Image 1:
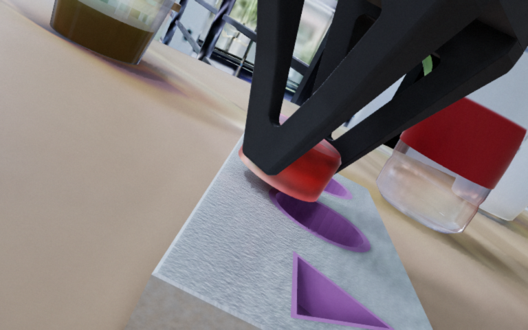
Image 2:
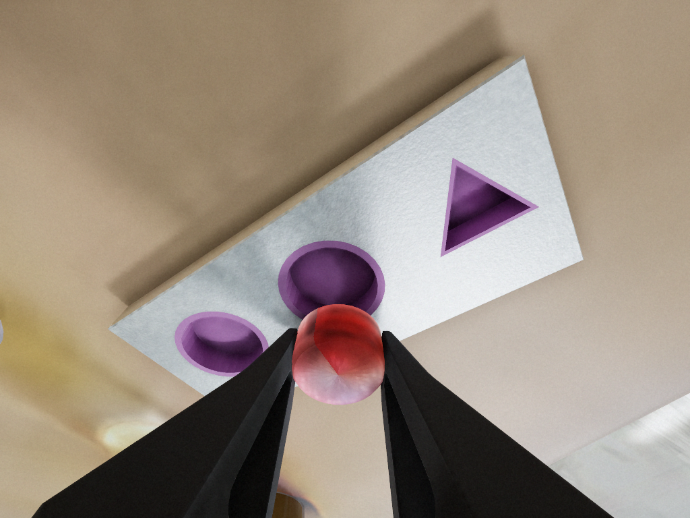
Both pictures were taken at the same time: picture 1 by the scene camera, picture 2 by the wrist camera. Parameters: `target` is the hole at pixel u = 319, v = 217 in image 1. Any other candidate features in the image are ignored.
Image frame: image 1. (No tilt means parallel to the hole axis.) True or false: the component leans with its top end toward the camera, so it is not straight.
True
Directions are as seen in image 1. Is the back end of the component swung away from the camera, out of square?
No
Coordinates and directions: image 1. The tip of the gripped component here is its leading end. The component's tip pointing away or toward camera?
away
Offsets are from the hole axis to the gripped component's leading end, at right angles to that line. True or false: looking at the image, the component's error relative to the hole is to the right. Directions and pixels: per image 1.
False
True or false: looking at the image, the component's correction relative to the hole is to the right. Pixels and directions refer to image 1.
True
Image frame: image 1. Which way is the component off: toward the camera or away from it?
Away from the camera, 6.4 mm.
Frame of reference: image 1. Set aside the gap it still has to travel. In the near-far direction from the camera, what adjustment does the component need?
Move it nearer the camera.
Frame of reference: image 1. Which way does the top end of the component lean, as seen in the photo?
Right
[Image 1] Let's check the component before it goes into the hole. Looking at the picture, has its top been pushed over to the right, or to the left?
Right
